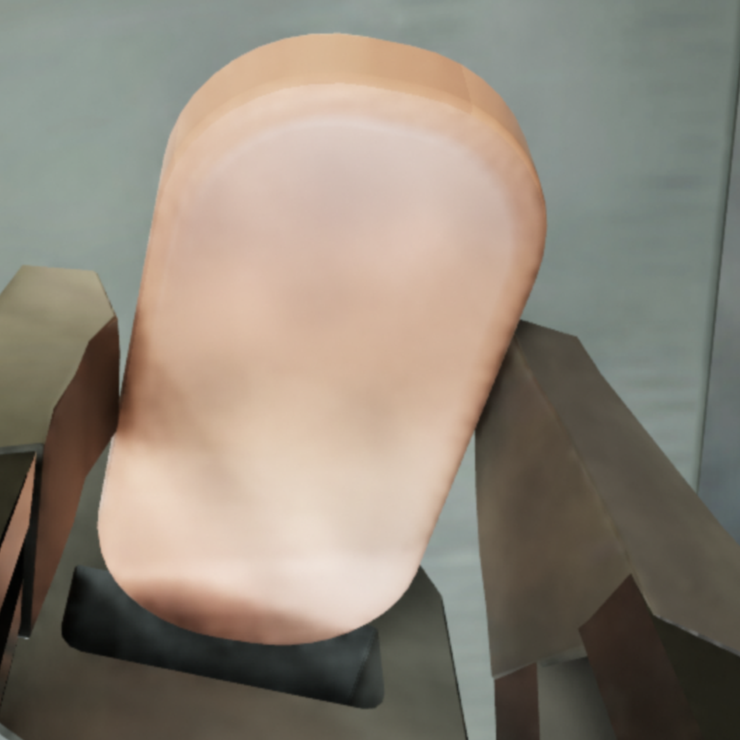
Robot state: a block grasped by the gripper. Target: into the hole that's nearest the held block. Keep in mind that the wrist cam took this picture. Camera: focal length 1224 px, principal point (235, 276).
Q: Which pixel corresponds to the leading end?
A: (233, 609)

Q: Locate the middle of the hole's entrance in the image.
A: (225, 636)

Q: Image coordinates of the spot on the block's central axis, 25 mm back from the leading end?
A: (281, 445)

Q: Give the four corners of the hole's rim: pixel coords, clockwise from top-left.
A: (75, 564), (377, 627), (386, 713), (56, 646)

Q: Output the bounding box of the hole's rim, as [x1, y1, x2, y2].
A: [56, 564, 386, 713]

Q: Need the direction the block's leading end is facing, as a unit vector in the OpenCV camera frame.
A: [-0.19, 0.81, 0.56]

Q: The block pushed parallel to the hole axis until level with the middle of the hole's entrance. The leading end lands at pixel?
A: (226, 633)

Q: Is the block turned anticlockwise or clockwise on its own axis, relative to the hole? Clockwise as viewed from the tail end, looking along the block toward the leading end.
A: Anticlockwise

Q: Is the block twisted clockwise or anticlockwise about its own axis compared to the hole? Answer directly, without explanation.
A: Anticlockwise

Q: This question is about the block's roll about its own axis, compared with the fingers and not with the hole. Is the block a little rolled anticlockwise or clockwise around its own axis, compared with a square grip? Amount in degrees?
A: 0°

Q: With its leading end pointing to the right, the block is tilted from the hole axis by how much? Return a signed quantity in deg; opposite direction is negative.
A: 0

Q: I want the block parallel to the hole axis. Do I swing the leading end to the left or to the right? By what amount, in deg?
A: 0°

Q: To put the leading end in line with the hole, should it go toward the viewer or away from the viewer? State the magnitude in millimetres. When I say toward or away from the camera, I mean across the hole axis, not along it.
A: Toward, 0.4 mm

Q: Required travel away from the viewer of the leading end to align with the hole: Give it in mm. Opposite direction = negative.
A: -0.4

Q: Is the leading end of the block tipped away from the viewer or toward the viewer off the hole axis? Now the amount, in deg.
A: Away, 9°
